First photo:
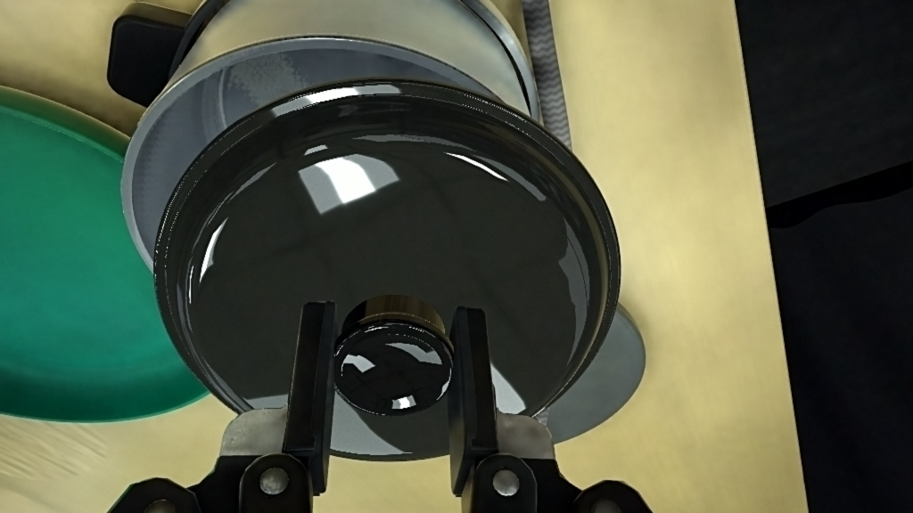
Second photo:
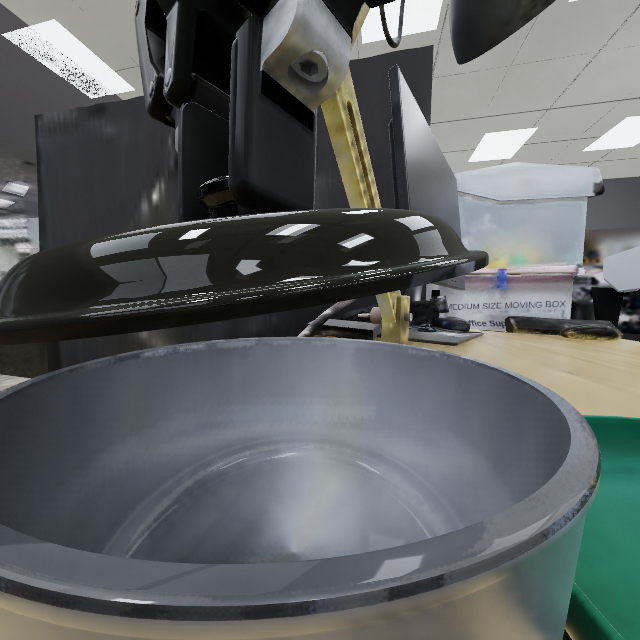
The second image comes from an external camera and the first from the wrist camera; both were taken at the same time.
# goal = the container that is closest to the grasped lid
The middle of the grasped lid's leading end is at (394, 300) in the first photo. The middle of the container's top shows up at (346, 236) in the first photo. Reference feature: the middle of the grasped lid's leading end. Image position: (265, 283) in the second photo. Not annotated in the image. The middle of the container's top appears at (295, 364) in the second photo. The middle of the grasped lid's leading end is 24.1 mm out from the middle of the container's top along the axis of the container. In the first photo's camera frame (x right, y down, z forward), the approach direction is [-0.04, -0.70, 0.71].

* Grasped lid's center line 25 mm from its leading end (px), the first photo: (393, 363)
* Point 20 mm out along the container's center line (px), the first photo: (340, 287)
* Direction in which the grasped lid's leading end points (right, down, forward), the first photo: [-0.07, -0.54, 0.84]
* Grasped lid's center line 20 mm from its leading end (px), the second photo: (254, 218)
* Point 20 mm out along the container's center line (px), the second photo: (295, 296)
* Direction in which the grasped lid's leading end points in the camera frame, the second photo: [0.13, 0.97, 0.21]
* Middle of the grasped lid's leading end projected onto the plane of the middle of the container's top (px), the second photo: (265, 357)
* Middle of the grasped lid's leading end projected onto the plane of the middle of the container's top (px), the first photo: (396, 238)
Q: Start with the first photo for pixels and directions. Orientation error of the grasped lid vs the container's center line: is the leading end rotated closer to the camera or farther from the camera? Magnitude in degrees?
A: Farther, 12°
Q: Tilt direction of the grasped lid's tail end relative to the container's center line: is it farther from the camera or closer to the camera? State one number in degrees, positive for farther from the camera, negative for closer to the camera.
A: -12
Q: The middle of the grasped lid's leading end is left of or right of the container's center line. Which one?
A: Right
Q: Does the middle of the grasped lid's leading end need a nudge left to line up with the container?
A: Yes
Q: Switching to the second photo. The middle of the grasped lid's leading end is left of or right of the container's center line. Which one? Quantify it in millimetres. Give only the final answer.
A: Left, 9.2 mm
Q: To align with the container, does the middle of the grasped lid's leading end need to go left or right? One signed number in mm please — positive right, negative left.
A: 9.2
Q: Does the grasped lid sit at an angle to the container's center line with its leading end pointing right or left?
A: Right
